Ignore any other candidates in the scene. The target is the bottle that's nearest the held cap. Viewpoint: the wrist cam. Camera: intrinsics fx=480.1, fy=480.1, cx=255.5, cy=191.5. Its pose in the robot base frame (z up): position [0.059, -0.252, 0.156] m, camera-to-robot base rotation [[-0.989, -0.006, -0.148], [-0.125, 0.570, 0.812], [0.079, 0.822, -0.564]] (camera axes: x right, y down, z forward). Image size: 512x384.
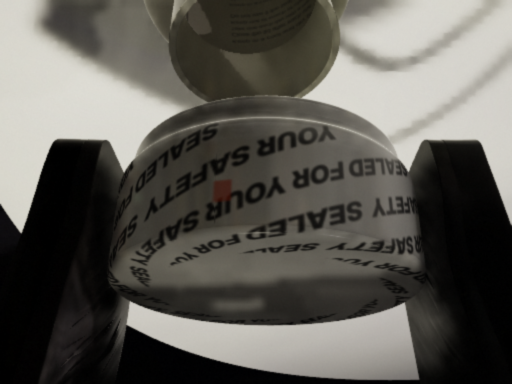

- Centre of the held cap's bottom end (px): [265, 175]
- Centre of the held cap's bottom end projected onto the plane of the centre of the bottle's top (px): [249, 31]
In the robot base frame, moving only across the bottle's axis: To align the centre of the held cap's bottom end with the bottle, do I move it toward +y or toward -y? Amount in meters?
0.0044 m +y
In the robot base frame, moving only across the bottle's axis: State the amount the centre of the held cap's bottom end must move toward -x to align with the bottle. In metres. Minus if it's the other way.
0.0016
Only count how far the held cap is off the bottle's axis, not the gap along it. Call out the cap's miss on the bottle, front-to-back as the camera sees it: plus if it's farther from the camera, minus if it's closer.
-4.7 mm
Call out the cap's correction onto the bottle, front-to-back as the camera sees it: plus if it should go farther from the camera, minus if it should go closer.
+4.7 mm
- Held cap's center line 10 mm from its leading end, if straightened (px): [272, 236]
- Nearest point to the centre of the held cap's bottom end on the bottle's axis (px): [272, 193]
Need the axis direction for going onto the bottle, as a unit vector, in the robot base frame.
[0.00, 0.00, -1.00]
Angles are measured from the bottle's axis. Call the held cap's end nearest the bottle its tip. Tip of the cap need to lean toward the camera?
No
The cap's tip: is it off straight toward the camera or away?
Toward, by 6°.
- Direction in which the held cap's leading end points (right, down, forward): [0.01, -0.89, 0.46]
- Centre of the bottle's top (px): [255, 51]
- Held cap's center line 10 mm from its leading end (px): [265, 240]
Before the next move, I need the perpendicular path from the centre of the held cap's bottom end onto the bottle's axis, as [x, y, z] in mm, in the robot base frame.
[-1.6, 4.4, 0.0]
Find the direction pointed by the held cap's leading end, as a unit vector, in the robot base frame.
[-0.07, -0.13, -0.99]
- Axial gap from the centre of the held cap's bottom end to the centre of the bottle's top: 0.0329 m
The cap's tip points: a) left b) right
b
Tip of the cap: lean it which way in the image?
Left
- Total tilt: 9 degrees
